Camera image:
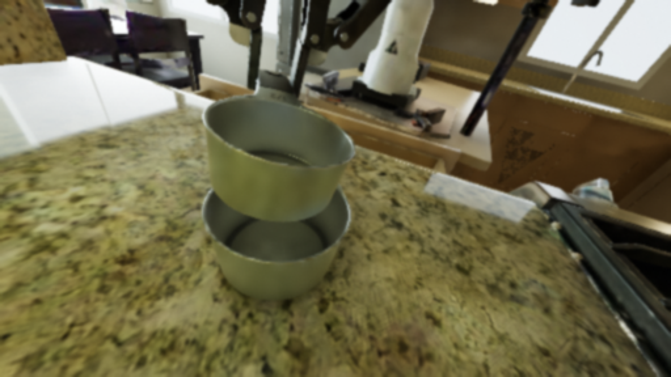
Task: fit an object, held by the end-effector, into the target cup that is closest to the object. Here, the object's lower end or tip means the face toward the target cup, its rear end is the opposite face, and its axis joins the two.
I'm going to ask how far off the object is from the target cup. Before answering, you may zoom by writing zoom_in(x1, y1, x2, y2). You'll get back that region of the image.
zoom_in(110, 40, 400, 330)
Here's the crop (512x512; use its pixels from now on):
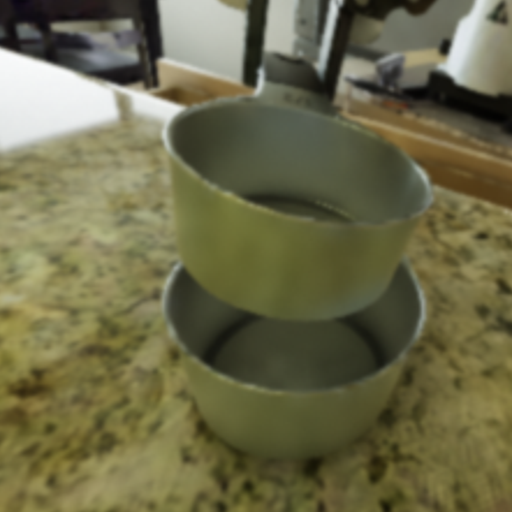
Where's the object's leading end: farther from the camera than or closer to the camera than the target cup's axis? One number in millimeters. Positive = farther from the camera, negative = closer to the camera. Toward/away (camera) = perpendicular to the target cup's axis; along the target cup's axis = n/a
0.9
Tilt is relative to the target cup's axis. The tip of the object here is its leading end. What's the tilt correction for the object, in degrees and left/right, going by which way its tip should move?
6.4° right
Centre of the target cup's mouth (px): (304, 287)
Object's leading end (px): (292, 249)
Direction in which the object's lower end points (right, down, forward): [-0.30, 0.78, 0.55]
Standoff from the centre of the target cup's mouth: 15.1 mm
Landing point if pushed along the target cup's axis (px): (290, 284)
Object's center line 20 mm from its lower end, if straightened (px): (295, 195)
